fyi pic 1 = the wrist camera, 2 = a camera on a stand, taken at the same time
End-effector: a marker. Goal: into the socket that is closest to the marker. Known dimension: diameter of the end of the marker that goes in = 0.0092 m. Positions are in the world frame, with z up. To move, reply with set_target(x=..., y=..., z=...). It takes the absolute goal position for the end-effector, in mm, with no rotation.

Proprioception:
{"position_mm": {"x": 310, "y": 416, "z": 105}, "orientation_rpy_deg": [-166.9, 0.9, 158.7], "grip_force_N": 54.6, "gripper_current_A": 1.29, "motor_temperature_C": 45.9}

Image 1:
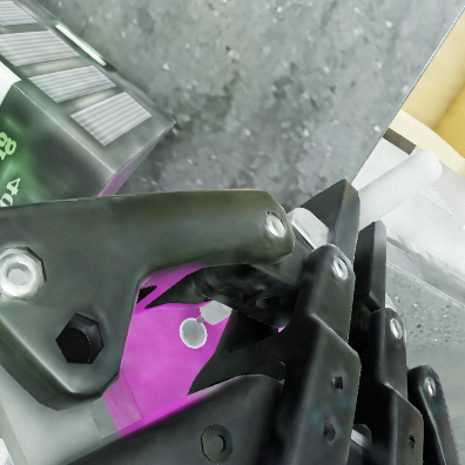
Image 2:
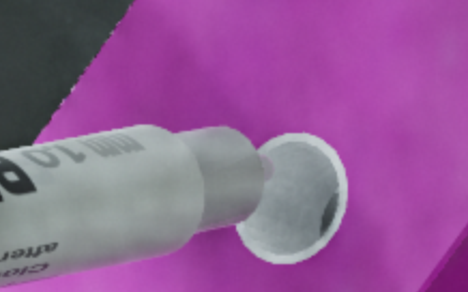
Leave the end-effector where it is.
set_target(x=310, y=416, z=105)

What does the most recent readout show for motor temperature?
45.9 C
